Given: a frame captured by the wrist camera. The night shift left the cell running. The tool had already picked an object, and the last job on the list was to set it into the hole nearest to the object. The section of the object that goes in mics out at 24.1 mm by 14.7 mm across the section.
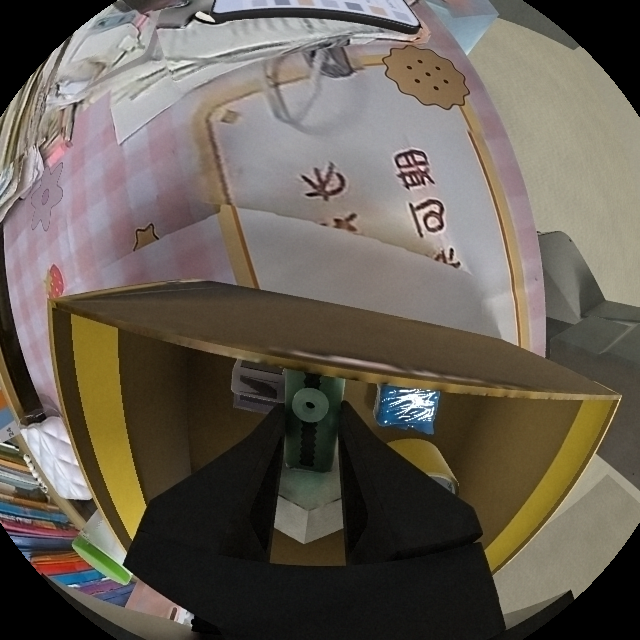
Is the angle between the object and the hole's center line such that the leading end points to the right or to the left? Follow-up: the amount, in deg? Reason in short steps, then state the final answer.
Leading end at (309, 464)
30 mm back along its center line: (313, 416)
If it were straight, that would be at (314, 416)
The difference has a component of 1.5 px to the left
At about 2.22 px/mm, that's 1.5 / 2.22 = 0.7 mm
Its tail end leans asin(0.7 / 30) = 1° that way, so its leading end points to the right
Answer: 1° right
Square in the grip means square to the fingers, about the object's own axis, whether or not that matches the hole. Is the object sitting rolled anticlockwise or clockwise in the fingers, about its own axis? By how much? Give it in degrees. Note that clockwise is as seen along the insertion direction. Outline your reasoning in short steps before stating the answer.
Across its leading end, its midline runs from (289, 460) to (329, 468)
Square in the fingers, that would run from (288, 462) to (330, 465)
So it's rolled about 11° clockwise
Answer: 11° clockwise
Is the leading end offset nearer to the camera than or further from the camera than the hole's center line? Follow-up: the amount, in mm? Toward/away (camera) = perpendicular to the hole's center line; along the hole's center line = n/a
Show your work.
Leading end at (309, 464), hole at (310, 461)
Gap along the axis ≈ 0.3 mm
Pushed straight in, it lands at (309, 465)
Its miss has a component of 3.6 px nearer to the camera
Scale that way ≈ 1.26 px/mm
Offset = 3.6 / 1.26 = 2.9 mm
Answer: 2.9 mm nearer
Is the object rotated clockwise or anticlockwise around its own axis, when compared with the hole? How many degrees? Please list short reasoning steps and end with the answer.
Across its leading end, its midline runs from (289, 460) to (329, 468)
Matched to the hole, that would run from (288, 463) to (330, 465)
So it's rolled about 11° clockwise
Answer: 11° clockwise
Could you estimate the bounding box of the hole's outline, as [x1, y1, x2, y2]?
[285, 451, 334, 472]
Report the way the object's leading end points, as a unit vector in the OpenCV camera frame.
[-0.08, 0.98, 0.18]
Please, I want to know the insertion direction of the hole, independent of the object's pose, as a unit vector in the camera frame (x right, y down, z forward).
[-0.10, 0.98, 0.19]
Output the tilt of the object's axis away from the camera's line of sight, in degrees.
48
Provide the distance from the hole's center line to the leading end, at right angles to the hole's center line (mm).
2.9
